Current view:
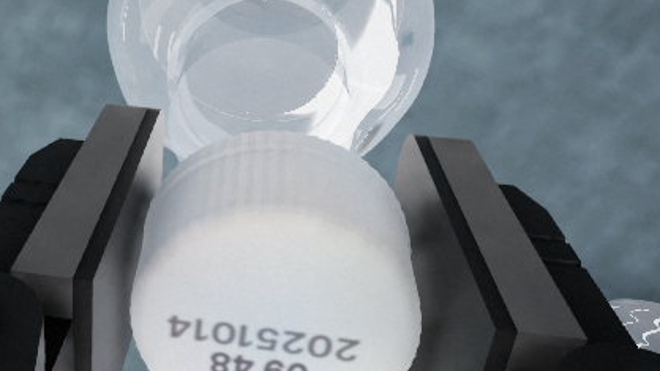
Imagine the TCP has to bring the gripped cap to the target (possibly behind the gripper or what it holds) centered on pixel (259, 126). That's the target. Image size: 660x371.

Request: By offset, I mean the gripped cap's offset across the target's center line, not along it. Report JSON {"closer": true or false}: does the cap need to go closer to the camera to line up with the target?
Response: {"closer": true}
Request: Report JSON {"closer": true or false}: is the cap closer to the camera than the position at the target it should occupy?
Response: {"closer": false}
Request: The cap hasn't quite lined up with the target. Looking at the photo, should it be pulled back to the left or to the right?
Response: It should be pulled back to the left.
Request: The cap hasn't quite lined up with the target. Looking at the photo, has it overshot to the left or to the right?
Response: It has overshot to the right.
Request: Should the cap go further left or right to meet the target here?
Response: left
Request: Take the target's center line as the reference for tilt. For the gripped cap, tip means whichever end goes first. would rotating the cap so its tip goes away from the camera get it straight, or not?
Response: yes
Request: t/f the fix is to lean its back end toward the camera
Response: true
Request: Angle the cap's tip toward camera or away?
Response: away
